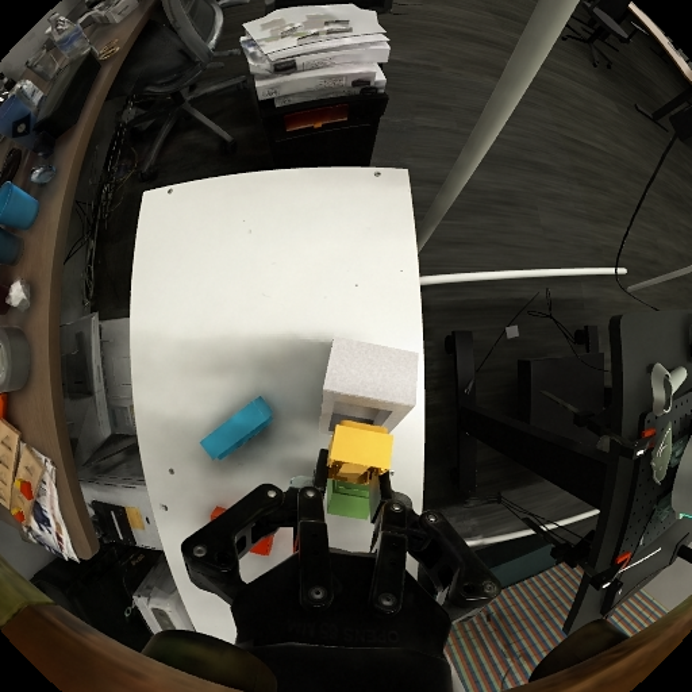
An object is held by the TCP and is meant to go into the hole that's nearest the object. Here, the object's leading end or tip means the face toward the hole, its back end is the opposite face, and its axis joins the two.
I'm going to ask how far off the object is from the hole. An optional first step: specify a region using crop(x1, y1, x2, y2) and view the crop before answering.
crop(320, 370, 460, 510)
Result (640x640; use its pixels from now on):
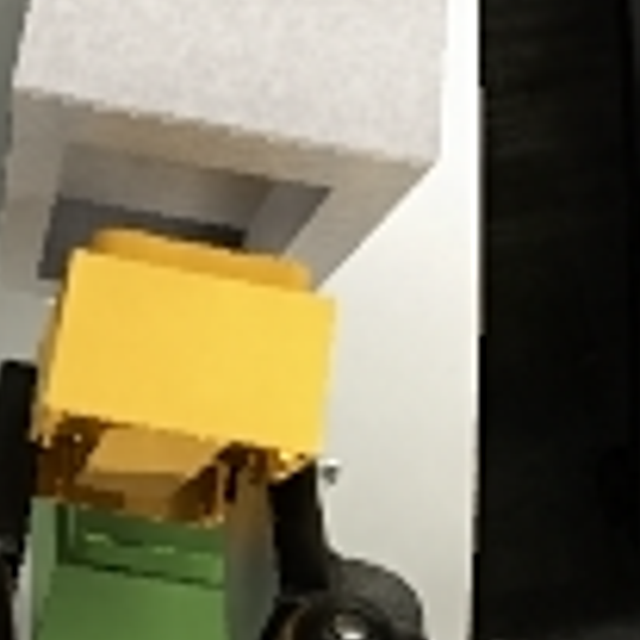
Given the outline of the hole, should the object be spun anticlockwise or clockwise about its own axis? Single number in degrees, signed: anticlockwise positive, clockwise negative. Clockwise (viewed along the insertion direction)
1
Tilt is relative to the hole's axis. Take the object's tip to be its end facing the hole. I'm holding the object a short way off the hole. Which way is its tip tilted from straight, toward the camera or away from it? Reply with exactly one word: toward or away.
away
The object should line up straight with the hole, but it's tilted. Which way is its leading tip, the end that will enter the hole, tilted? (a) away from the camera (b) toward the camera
a
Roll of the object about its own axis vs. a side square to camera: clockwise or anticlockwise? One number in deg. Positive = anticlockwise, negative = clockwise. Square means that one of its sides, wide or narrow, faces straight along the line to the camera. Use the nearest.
-7
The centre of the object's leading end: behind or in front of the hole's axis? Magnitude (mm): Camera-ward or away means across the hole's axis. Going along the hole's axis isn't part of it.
Can't tell exactly from this view: somewhere between 7.0 mm in front and 6.0 mm behind. I'd look again from closer, or from another side.
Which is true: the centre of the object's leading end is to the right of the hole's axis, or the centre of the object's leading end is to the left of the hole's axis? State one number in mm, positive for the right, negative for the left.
1.8
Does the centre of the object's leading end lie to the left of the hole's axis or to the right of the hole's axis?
Right
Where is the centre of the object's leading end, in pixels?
(166, 311)
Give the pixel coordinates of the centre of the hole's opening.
(164, 240)
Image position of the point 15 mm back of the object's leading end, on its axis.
(149, 415)
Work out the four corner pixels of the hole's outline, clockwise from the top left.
(66, 140), (334, 188), (235, 312), (36, 277)
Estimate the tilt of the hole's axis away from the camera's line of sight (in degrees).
73
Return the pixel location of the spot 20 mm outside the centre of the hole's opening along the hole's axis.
(142, 379)
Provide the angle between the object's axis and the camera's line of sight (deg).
72
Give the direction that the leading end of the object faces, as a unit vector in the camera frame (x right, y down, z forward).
[0.16, -0.81, 0.56]
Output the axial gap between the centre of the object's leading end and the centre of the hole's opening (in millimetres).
9.6
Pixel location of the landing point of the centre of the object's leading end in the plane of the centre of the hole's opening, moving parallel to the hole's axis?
(176, 246)
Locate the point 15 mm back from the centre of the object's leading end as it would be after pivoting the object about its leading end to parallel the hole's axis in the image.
(150, 416)
